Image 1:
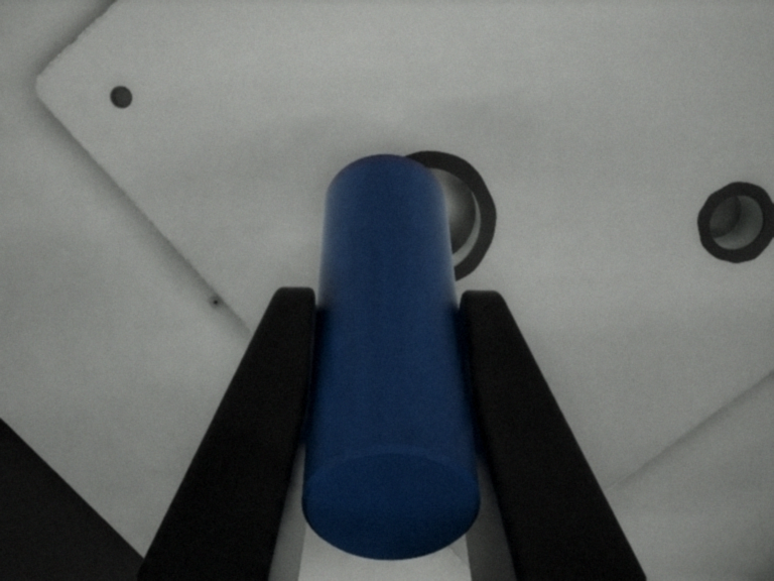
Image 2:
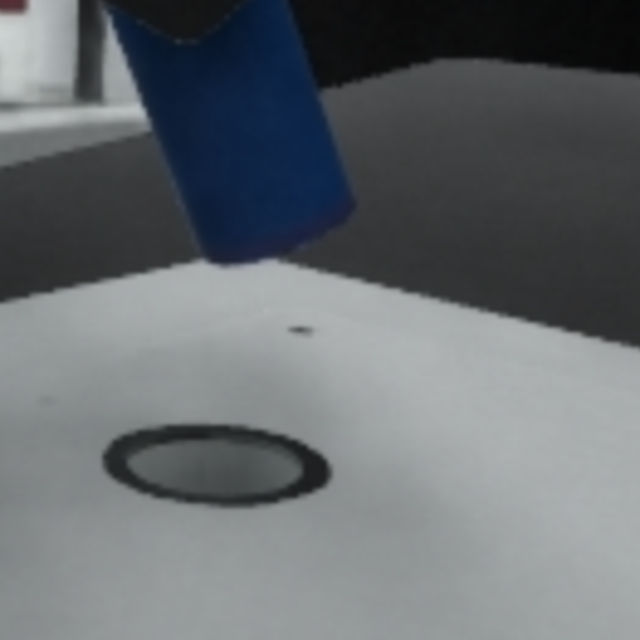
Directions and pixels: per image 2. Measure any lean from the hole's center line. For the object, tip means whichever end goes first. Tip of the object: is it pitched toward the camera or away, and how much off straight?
Away, 5°

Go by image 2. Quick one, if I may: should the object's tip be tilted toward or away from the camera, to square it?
Toward

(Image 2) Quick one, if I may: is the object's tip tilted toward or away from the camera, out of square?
Away

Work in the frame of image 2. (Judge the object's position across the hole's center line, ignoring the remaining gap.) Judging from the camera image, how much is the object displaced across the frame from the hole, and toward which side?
4.7 mm toward the right

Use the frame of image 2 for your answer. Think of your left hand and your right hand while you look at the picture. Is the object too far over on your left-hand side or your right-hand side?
It's too far over on the right-hand side.

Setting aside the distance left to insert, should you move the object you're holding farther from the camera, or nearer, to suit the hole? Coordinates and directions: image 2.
Nearer

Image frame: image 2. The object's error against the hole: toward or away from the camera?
Away

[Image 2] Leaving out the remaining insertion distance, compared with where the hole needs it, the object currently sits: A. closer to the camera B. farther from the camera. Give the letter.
B

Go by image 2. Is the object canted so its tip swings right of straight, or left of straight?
Right

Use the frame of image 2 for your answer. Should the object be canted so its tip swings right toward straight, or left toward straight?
Left
